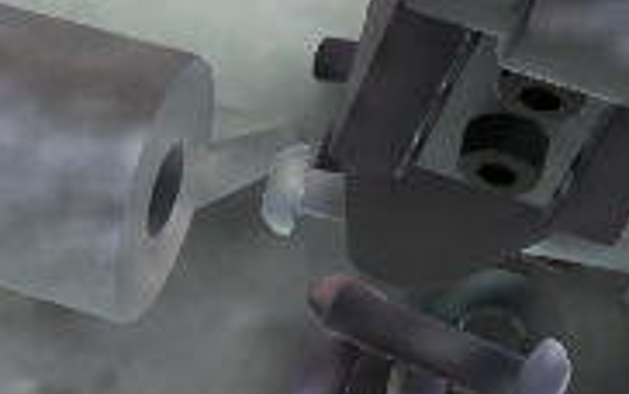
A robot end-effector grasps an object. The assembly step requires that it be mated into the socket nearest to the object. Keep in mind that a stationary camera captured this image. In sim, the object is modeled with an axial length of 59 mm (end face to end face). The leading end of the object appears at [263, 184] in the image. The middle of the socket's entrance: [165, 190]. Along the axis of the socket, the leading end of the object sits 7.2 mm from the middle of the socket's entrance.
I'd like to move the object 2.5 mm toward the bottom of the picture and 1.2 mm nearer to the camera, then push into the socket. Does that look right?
No. Tilt the object's tail end 6° toward the bottom of the picture and 5° nearer to the camera, pivoting on its leading end. Then make that move, and push it straight in.
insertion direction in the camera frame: [-0.88, -0.26, 0.41]
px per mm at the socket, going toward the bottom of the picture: 12.4
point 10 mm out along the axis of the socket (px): [285, 223]
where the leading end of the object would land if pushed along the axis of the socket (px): [177, 161]
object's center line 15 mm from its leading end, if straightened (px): [448, 235]
